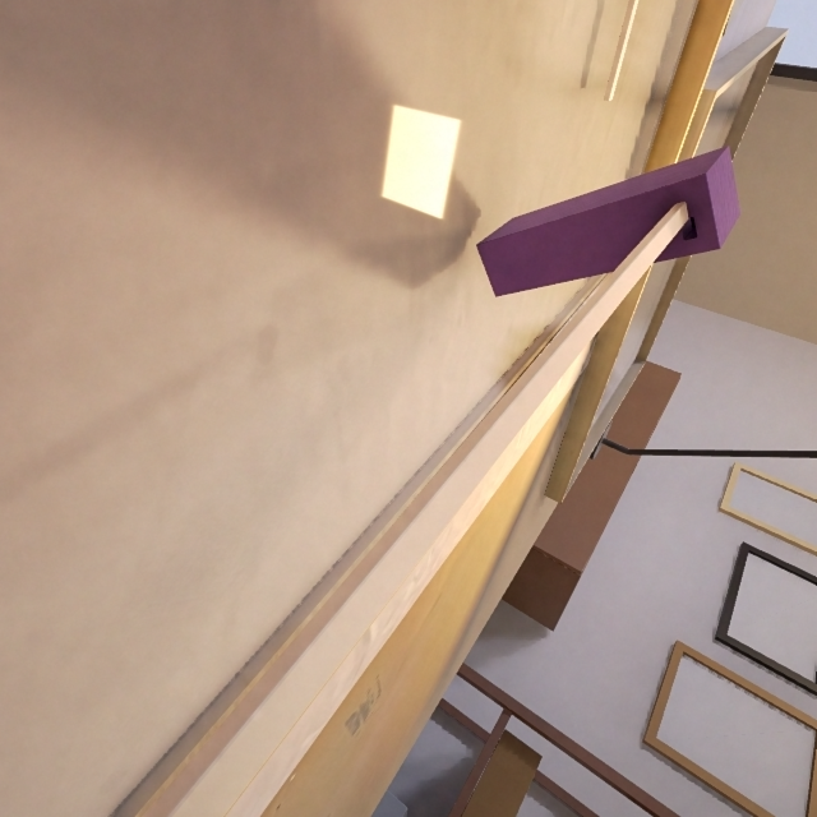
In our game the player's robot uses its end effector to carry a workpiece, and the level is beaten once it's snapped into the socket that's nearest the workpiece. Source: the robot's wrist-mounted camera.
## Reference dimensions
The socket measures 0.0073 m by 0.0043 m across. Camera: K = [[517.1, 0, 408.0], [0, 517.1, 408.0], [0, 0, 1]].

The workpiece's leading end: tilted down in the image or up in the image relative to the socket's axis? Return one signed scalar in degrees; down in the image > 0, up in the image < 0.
1
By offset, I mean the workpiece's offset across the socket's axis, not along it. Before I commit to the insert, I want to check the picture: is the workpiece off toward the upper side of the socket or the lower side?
It's off toward the upper side in the picture.
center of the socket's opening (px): (688, 228)
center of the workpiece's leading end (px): (681, 211)
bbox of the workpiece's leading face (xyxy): [674, 201, 688, 221]
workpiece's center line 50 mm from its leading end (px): (634, 270)
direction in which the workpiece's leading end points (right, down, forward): [0.58, -0.55, 0.61]
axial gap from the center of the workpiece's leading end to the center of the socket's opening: 1 mm
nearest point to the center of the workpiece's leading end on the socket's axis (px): (687, 230)
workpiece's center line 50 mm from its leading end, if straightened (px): (633, 272)
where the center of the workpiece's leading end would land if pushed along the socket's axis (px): (682, 210)
